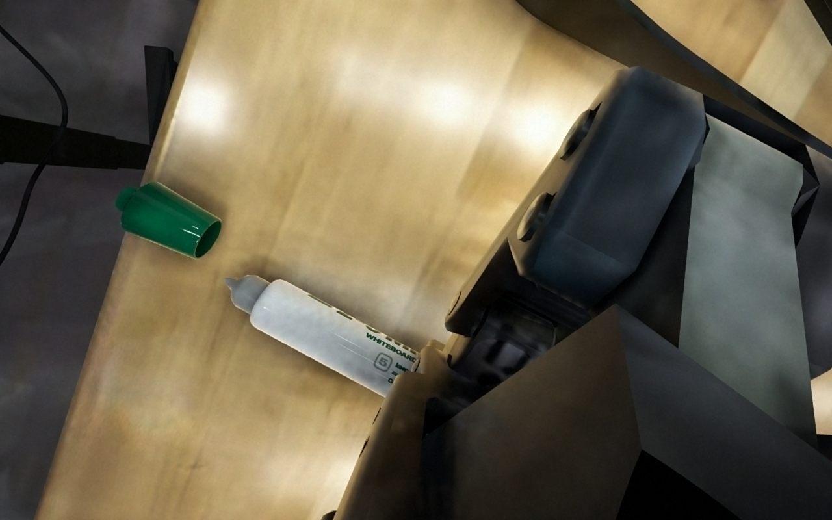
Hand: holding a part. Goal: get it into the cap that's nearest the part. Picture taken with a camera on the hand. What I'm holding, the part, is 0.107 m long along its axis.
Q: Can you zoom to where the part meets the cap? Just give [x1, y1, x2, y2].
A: [70, 170, 350, 450]
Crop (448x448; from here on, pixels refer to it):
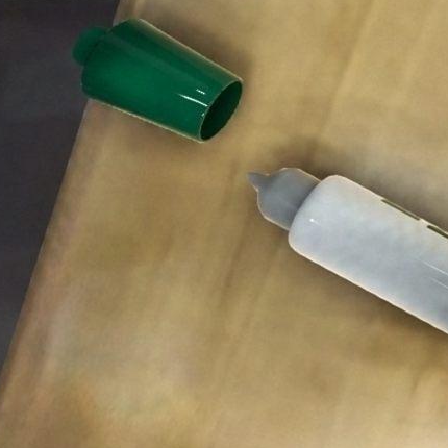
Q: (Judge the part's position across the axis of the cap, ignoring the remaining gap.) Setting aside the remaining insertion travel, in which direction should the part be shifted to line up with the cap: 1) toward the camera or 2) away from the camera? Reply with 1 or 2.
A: 1
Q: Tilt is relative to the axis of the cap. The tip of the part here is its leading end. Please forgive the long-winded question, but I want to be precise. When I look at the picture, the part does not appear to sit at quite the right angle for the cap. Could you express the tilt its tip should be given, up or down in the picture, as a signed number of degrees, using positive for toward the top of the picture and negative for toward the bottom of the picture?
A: -2°
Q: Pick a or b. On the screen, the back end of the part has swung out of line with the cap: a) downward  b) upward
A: a
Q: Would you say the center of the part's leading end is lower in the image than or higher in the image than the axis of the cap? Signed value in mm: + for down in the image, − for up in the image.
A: 9.2
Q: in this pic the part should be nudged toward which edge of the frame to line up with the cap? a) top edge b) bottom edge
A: a
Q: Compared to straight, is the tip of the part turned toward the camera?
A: No
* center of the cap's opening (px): [221, 110]
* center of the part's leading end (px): [248, 174]
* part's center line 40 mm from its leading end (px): [418, 266]
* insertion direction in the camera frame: [-0.87, -0.47, -0.17]
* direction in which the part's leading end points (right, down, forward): [-0.88, -0.48, -0.01]
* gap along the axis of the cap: 10.3 mm
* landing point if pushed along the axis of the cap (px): [199, 151]
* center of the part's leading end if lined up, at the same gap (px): [269, 134]
